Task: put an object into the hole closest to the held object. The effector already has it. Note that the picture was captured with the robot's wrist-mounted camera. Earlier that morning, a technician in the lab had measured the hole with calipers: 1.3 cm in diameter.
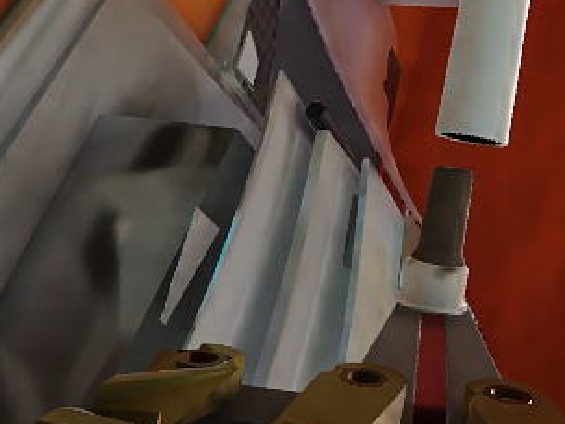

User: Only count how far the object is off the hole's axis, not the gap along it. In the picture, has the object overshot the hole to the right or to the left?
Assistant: It has overshot to the left.
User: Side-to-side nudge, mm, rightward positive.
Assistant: 2 mm
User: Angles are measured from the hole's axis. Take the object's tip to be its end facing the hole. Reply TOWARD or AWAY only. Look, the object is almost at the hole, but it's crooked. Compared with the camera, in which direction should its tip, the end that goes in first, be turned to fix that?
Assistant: AWAY
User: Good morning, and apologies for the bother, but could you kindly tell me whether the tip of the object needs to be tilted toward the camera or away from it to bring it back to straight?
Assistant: Away
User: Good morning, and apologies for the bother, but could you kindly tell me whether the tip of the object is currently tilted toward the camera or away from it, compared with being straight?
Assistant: Toward
